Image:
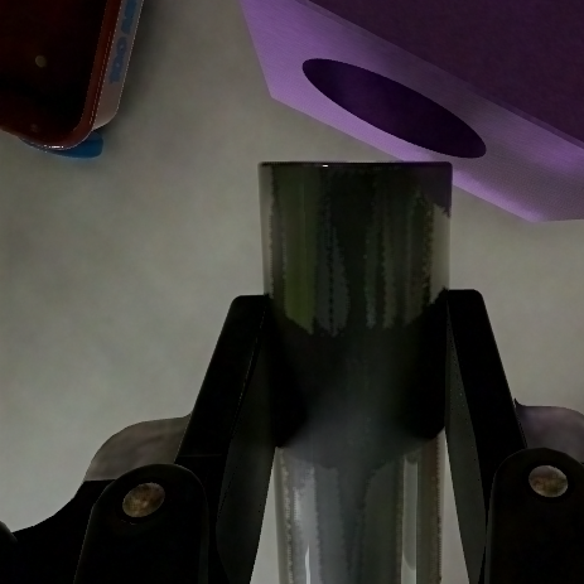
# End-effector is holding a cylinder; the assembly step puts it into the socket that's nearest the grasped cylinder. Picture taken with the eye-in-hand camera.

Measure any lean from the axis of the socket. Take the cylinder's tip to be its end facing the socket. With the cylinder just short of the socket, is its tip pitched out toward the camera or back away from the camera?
Out toward the camera
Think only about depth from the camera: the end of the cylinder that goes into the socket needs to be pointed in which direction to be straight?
Away from the camera
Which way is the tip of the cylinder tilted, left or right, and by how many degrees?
Left, 25 degrees
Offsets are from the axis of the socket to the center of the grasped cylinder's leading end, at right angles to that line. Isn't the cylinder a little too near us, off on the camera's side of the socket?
Yes
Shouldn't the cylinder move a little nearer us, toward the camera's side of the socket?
No
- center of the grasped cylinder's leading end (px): [355, 161]
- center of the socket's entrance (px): [394, 113]
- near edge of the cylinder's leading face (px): [361, 162]
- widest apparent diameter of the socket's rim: 203 px
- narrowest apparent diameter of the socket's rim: 50 px
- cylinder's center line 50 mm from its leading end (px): [359, 433]
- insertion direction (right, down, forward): [0.40, -0.91, -0.03]
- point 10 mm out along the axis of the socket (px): [371, 166]
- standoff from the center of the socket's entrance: 10.6 mm
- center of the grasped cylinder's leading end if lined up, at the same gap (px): [370, 169]
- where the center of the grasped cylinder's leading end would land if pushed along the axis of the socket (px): [381, 102]
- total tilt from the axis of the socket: 26 degrees
